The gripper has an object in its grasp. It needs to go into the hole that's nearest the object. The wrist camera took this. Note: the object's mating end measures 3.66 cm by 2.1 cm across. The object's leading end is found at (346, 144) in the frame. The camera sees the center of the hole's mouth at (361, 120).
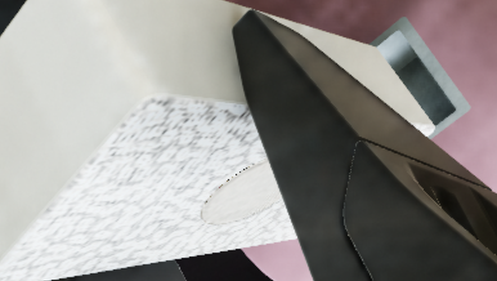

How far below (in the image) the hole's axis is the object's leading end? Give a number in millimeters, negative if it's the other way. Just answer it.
5
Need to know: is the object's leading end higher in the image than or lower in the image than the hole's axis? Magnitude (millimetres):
5 mm lower
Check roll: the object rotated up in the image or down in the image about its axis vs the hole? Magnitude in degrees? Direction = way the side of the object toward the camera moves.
3 degrees up
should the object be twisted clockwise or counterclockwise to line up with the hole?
clockwise
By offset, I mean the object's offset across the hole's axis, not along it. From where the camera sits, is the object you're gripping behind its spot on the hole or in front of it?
In front
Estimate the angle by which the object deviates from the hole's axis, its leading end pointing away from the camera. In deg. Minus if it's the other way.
-7
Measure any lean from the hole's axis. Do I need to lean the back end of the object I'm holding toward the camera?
Yes.
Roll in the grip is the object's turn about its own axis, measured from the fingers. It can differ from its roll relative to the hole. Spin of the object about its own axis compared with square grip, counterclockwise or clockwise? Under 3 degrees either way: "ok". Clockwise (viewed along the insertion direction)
ok
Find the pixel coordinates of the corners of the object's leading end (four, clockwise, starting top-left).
(265, 158), (380, 46), (439, 128), (314, 236)
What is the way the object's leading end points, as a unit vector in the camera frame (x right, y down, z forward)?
[0.45, 0.00, 0.90]
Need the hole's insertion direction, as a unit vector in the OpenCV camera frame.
[0.33, -0.01, 0.95]
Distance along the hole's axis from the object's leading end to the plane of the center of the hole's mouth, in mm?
9 mm
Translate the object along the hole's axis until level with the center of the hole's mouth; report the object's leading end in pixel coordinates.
(363, 144)
